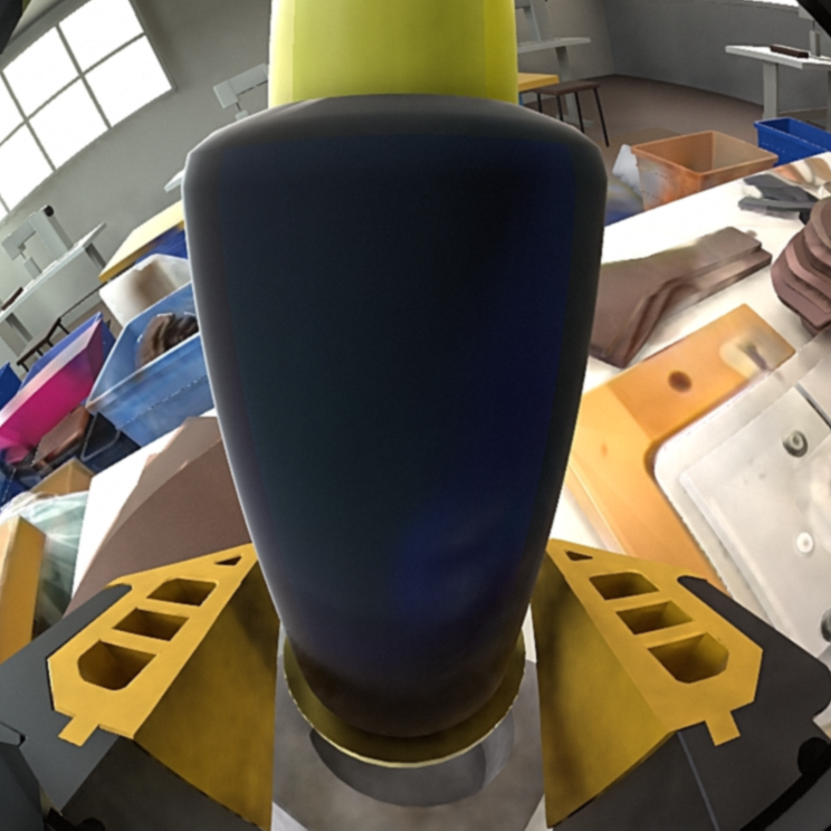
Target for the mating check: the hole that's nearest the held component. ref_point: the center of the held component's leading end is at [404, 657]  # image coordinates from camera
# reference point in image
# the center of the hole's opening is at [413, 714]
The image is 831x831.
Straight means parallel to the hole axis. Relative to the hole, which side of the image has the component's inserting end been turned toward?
Right
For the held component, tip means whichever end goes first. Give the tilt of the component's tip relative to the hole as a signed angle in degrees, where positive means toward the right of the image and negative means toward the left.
+5°
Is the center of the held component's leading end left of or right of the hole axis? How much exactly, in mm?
6.8 mm left
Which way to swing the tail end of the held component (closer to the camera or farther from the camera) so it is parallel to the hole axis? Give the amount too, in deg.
20° farther
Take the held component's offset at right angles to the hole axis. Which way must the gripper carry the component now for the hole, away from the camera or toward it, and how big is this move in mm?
Toward the camera, 2.4 mm.
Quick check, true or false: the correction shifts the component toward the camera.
True
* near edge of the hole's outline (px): [385, 803]
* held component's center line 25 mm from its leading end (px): [403, 618]
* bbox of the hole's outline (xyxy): [305, 640, 514, 807]
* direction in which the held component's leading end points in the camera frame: [0.00, 0.81, 0.59]
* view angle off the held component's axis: 20°
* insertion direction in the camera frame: [-0.16, 0.94, 0.30]
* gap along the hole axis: 22.5 mm
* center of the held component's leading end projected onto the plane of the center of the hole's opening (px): [392, 702]
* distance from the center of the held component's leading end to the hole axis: 7.2 mm
